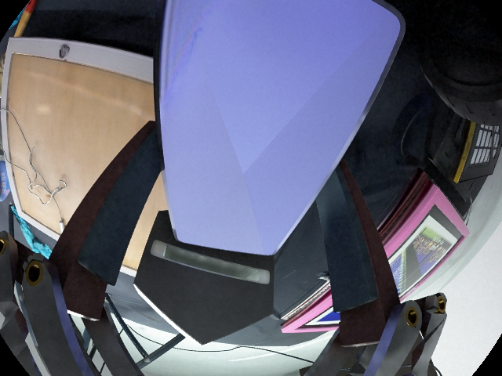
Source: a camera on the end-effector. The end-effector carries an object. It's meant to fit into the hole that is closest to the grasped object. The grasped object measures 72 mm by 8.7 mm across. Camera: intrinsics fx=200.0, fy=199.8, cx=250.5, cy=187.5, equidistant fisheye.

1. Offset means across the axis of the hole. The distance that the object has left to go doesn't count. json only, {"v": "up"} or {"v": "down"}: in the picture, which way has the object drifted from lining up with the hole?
{"v": "up"}
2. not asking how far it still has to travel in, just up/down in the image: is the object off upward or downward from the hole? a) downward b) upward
b
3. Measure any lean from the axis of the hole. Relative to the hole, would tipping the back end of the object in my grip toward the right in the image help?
Yes
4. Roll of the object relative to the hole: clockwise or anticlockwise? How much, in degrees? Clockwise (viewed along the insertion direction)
1 deg anticlockwise
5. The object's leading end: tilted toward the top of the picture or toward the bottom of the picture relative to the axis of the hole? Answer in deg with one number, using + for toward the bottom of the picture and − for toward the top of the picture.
1
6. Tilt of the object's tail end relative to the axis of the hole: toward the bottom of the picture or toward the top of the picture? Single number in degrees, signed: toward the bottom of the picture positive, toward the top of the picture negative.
-1
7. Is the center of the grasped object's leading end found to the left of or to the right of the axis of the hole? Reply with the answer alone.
Right
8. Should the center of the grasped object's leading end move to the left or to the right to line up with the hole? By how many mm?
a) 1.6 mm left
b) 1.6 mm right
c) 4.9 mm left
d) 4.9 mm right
c
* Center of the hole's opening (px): [213, 265]
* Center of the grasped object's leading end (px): [225, 245]
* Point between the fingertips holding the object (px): [246, 144]
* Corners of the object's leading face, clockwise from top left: [180, 232], [271, 246], [271, 256], [177, 242]
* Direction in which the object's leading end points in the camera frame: [-0.20, 0.66, 0.72]
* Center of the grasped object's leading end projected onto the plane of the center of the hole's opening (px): [221, 249]
